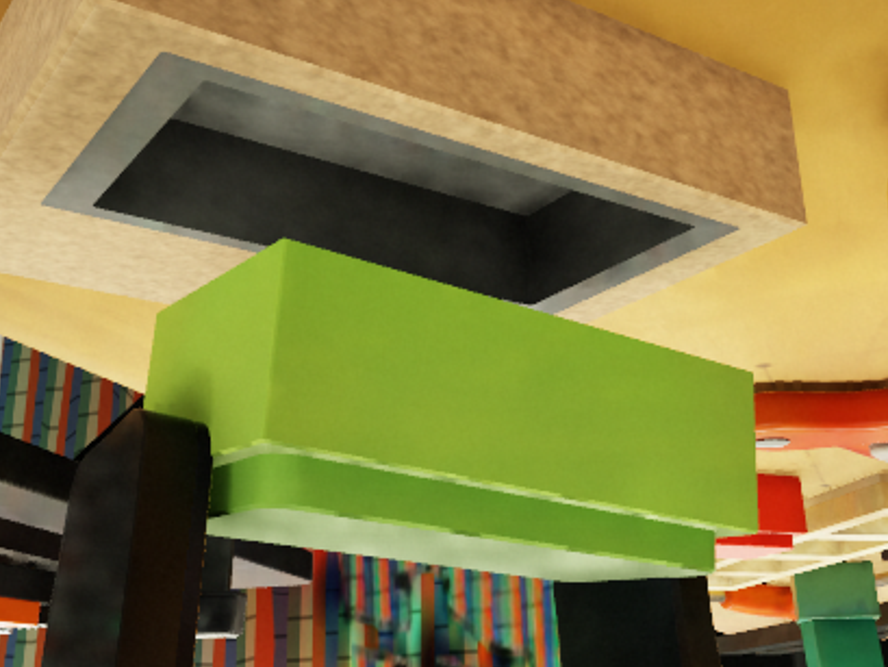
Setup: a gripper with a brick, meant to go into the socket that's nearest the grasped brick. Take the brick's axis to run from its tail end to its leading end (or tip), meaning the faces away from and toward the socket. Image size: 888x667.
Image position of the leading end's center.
[464, 342]

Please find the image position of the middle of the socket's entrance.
[402, 217]

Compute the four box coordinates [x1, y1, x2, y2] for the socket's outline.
[92, 78, 695, 306]

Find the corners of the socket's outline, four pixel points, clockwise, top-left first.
[200, 78], [695, 226], [533, 306], [92, 206]

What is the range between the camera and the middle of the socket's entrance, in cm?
14.0 cm

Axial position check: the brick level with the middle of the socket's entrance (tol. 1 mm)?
no

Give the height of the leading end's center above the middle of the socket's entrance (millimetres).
16.1 mm

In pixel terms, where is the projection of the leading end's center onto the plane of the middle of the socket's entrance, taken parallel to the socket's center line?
[461, 218]

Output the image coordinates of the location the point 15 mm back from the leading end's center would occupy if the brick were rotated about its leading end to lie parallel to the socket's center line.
[467, 469]

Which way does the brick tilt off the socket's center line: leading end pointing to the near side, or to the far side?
near side

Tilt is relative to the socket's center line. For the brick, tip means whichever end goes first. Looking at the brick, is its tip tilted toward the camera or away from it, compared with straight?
toward

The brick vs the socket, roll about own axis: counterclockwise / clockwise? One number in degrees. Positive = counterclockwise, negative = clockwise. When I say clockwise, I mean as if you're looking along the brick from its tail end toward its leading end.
-1

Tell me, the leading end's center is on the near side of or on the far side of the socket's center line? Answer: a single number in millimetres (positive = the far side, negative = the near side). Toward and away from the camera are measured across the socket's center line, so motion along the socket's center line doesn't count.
0.5

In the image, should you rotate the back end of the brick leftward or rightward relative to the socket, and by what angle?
Rightward, 4°

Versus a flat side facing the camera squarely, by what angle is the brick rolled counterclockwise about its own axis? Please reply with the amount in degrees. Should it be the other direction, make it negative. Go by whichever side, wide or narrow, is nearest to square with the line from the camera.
-34

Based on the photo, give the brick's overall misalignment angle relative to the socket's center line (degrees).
5°
